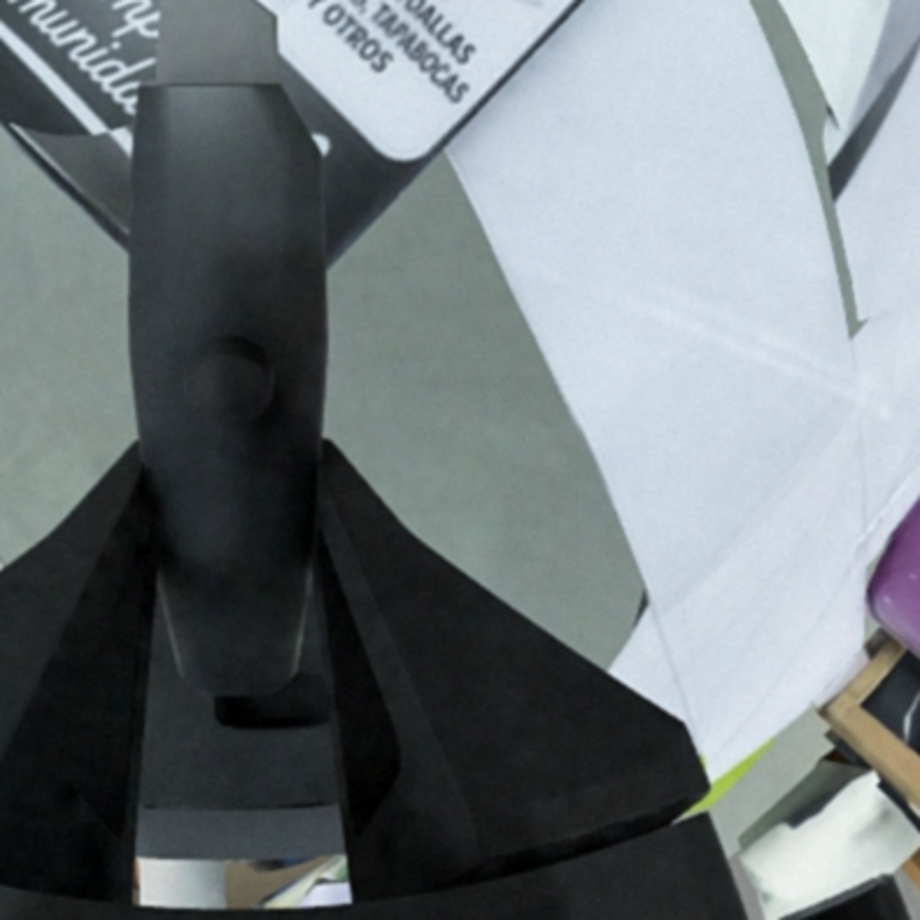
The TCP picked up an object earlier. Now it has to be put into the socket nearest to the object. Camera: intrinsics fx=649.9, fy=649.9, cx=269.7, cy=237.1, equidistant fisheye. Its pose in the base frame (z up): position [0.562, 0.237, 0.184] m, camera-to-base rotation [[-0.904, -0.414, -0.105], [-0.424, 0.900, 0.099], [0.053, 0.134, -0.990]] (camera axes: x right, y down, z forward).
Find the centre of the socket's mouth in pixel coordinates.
(274, 700)
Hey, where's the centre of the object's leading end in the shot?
(238, 677)
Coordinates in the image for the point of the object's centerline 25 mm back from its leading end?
(236, 616)
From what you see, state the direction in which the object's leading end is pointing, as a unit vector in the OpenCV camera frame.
[-0.02, 0.93, 0.36]
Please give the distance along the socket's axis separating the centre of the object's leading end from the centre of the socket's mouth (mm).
16
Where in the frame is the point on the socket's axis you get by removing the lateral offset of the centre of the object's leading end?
(275, 656)
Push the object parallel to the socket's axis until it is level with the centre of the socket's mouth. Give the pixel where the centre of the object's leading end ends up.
(239, 720)
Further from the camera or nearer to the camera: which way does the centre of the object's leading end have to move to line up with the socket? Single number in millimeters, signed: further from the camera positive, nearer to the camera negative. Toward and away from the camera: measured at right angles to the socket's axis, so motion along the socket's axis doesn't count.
7
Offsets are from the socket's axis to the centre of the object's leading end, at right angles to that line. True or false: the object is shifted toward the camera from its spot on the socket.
True
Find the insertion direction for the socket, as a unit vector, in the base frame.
[-0.42, 0.91, 0.00]
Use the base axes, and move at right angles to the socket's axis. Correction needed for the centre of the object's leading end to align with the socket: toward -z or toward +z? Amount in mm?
7 mm -z
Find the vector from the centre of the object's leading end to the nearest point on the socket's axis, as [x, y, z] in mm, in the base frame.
[-7.8, -3.6, -6.7]
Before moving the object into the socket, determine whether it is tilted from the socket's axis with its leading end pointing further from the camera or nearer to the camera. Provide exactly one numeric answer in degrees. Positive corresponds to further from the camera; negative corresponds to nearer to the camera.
14
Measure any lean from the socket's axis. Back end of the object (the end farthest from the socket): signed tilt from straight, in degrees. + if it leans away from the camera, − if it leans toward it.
-14°
